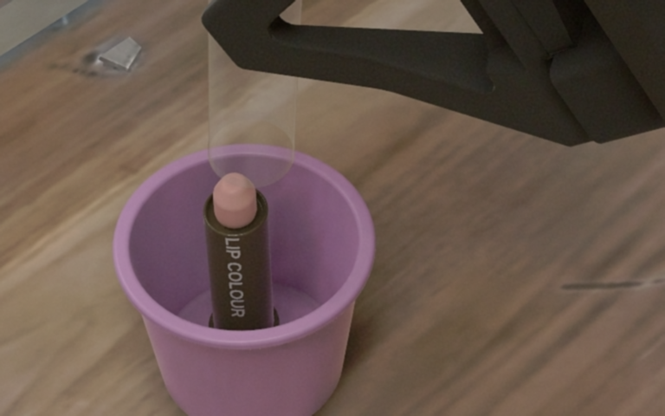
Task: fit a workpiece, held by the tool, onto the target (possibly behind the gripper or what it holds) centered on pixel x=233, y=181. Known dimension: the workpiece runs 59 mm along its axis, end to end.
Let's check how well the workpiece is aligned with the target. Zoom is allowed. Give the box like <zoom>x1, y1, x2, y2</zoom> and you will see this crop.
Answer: <zoom>120, 0, 370, 250</zoom>
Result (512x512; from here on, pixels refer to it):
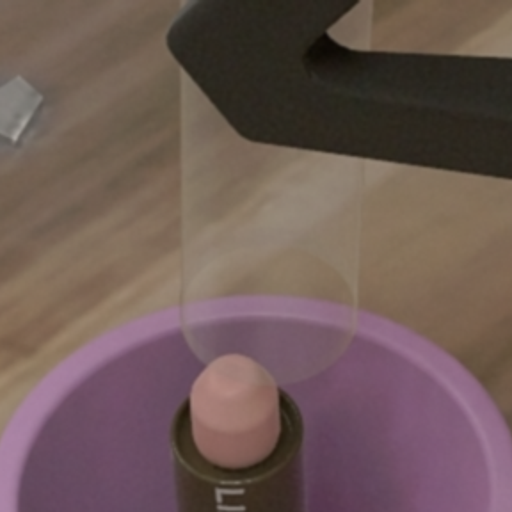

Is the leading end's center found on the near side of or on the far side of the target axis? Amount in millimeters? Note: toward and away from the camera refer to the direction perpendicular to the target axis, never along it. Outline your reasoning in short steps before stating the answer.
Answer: Leading end at (269, 314), target at (231, 372)
Gap along the axis ≈ 13.2 mm
Pushed straight on, it lands at (273, 395)
Its miss has a component of 26.3 px to the near side
Scale that way ≈ 6.76 px/mm
Offset = 26.3 / 6.76 = 3.9 mm
=> near side, 3.9 mm

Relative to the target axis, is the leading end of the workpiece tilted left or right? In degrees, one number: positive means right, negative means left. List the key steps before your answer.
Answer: Leading end at (269, 314)
20 mm back along its center line: (272, 185)
If it were straight, that would be at (261, 182)
The difference has a component of 10.7 px right
At about 9.73 px/mm, that's 10.7 / 9.73 = 1.1 mm
Its rear end leans asin(1.1 / 20) = 3° that way, so its leading end points left
=> -3
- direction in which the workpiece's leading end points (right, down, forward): [-0.05, 0.64, 0.77]
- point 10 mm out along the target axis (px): (227, 310)
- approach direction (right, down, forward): [0.00, 0.66, 0.76]
